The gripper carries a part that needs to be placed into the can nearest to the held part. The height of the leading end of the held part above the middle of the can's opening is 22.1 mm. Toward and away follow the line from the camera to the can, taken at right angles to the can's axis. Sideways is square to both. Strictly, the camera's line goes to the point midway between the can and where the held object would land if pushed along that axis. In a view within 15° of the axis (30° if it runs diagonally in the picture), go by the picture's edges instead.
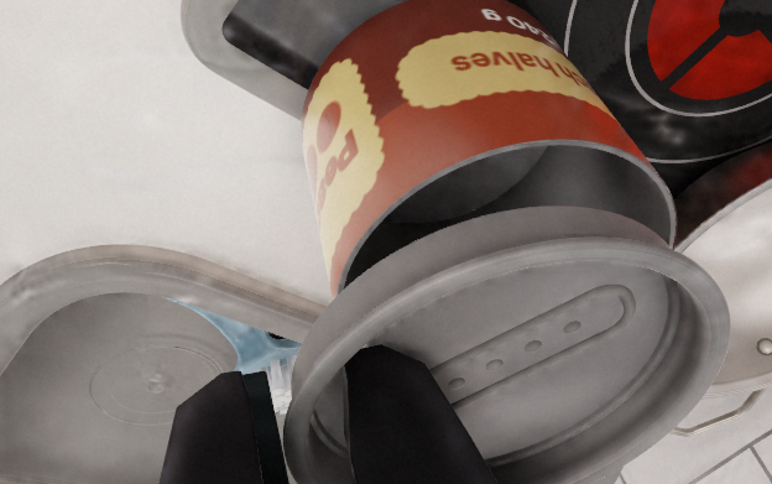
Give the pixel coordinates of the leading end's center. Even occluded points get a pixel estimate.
(491, 357)
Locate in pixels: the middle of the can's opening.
(509, 284)
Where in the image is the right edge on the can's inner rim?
(671, 218)
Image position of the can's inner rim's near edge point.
(463, 165)
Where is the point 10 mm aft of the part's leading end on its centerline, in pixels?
(512, 411)
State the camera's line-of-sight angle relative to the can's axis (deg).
51°
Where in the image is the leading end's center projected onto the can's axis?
(552, 380)
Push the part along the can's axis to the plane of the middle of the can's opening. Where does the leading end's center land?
(452, 257)
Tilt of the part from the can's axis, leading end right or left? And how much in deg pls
Left, 1°
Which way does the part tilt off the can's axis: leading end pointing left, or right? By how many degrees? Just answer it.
Left, 1°
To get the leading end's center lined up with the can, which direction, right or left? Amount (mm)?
Right, 7.5 mm
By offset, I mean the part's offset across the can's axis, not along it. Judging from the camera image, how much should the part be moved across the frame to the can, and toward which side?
7.5 mm toward the right
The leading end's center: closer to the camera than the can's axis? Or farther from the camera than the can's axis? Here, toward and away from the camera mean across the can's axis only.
Closer
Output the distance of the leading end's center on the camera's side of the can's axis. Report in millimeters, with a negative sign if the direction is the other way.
+12.8
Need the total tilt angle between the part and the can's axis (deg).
1°
